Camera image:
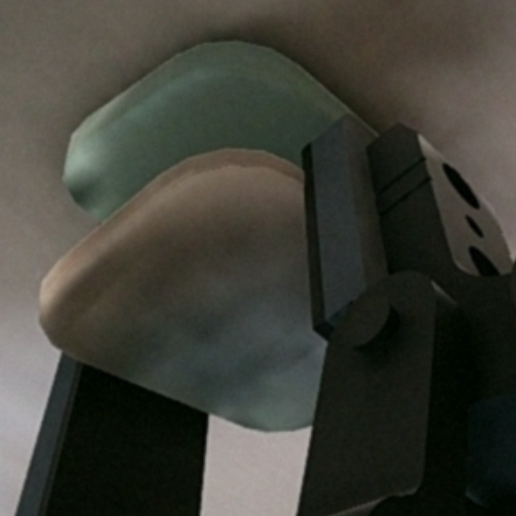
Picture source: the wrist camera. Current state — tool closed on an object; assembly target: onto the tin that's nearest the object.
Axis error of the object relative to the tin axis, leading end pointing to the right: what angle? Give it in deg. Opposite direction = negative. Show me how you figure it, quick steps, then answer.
Leading end at [259, 298]
10 mm back along its center line: [274, 359]
If it were straight, that would be at [254, 364]
The difference has a component of 19.4 px to the right
At about 7.96 px/mm, that's 19.4 / 7.96 = 2.4 mm
Its tail end leans asin(2.4 / 10) = 14° that way, so its leading end points to the left
So: -14
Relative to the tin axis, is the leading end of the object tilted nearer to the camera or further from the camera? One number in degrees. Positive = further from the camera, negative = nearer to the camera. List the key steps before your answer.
If it were straight, the object would be seen about 56° from end-on
It's seen about 51° from end-on
Its tail end leans 56 - 51 = 5° nearer to the camera, so its leading end points further from the camera
So: 5
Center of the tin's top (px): [265, 219]
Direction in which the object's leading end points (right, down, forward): [-0.19, -0.67, 0.72]
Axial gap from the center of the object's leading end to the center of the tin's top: 13.0 mm
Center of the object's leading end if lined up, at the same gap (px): [259, 295]
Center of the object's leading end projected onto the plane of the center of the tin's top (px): [265, 222]
